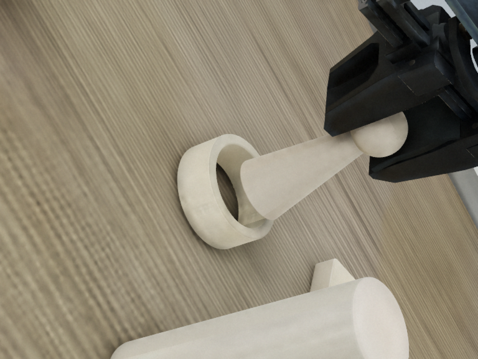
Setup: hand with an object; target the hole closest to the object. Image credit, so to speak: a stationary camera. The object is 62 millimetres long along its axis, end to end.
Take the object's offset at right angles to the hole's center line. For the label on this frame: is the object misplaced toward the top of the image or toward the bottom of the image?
Bottom

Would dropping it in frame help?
No

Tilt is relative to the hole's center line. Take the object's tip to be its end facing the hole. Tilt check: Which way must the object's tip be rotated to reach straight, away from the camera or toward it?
The tip must be rotated 5.3° away from the camera.

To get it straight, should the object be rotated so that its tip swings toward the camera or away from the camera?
Away from the camera

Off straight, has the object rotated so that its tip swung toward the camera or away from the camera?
Toward the camera

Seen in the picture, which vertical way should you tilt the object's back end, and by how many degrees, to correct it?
Down, 7.1°
